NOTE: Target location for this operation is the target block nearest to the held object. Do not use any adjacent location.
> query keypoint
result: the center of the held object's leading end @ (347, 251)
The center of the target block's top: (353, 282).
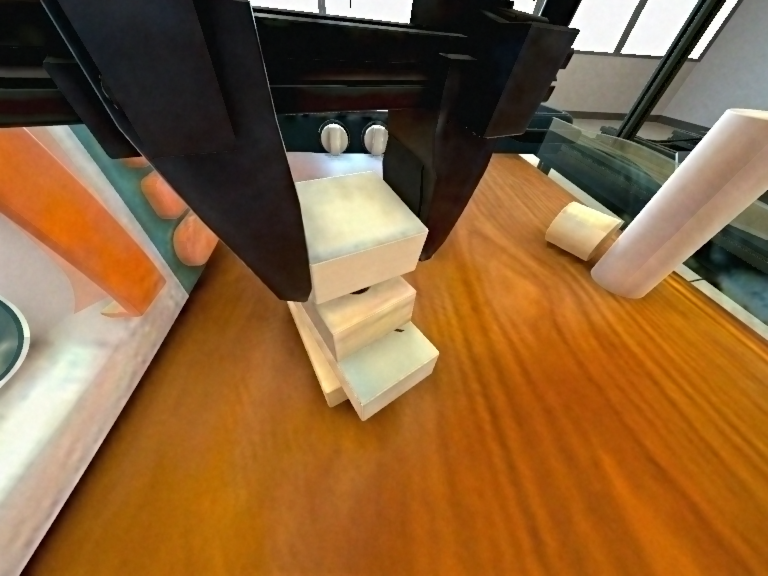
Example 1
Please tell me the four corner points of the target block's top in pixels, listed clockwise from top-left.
(291, 273), (368, 245), (417, 291), (332, 335)
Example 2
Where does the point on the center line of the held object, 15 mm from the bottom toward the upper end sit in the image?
(349, 209)
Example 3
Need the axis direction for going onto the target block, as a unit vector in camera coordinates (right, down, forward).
[-0.05, 0.70, 0.71]
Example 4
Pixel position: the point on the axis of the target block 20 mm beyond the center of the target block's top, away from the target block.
(351, 229)
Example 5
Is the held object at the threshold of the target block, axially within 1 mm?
no
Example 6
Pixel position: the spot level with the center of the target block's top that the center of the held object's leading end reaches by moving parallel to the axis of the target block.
(349, 277)
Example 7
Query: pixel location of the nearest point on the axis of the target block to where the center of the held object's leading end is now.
(352, 255)
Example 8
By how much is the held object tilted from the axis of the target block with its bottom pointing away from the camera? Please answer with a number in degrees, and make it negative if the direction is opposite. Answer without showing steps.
8
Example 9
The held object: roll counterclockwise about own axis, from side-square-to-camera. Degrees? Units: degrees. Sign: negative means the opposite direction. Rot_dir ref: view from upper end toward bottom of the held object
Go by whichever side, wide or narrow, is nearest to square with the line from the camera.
25
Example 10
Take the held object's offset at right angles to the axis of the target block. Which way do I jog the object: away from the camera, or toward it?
toward
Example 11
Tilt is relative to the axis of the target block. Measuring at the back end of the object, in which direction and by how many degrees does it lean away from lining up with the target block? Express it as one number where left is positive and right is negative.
-4°
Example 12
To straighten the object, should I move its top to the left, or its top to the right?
Top to the left
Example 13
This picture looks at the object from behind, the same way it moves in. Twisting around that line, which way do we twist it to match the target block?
Counterclockwise.
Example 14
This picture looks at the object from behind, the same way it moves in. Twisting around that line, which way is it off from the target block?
Clockwise.
